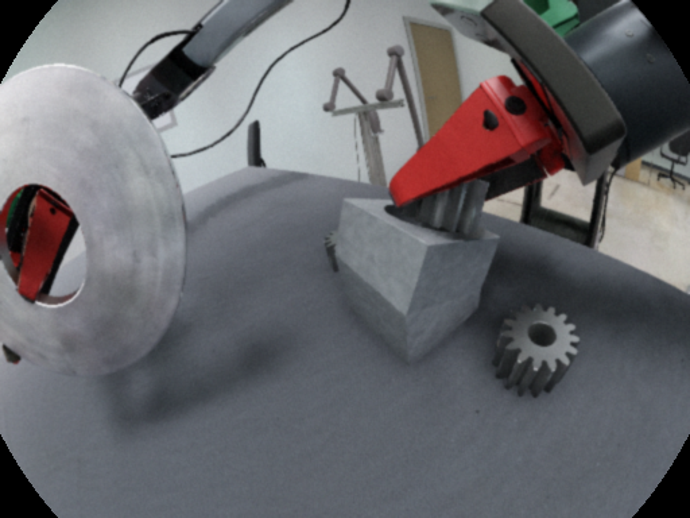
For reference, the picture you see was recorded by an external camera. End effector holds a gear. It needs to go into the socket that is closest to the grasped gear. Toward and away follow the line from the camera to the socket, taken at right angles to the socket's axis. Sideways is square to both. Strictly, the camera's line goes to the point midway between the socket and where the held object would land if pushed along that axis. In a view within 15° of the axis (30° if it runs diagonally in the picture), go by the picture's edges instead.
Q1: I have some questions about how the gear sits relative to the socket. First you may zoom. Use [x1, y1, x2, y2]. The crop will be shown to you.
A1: [330, 130, 520, 320]
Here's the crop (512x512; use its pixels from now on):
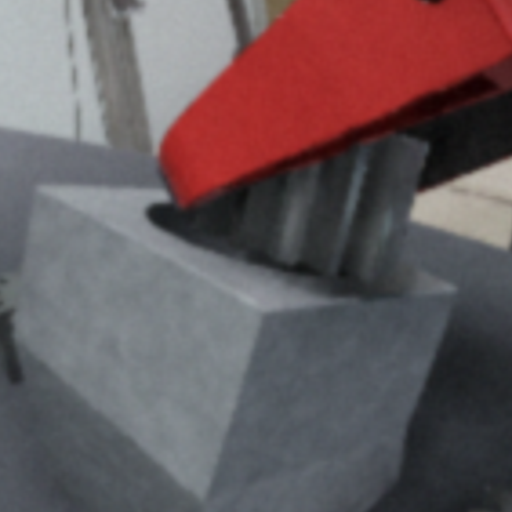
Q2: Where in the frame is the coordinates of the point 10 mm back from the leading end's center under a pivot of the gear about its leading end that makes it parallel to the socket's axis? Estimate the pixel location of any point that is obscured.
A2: (301, 190)
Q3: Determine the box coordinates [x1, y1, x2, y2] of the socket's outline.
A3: [144, 201, 356, 276]
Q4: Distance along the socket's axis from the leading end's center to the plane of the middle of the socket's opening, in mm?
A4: 1.7 mm
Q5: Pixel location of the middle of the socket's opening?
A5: (252, 235)
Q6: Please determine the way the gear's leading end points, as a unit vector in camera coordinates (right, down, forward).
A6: [-0.15, 0.90, 0.40]
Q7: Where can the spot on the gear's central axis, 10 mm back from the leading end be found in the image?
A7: (300, 190)
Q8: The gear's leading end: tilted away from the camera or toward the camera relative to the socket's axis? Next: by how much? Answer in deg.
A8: 1° toward
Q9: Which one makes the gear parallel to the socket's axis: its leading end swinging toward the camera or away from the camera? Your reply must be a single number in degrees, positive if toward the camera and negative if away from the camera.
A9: -1
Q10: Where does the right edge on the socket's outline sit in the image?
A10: (357, 265)
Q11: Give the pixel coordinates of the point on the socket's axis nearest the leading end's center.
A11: (254, 226)
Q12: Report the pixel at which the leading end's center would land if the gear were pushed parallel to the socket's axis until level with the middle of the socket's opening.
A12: (285, 249)
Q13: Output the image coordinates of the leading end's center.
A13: (287, 240)
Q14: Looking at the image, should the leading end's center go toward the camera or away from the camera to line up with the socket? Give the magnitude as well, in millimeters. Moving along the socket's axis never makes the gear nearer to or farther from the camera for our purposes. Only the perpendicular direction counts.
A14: Hard to tell from this view: somewhere between 1.0 mm toward and 13.0 mm away. I'd look again from closer, or from another side.
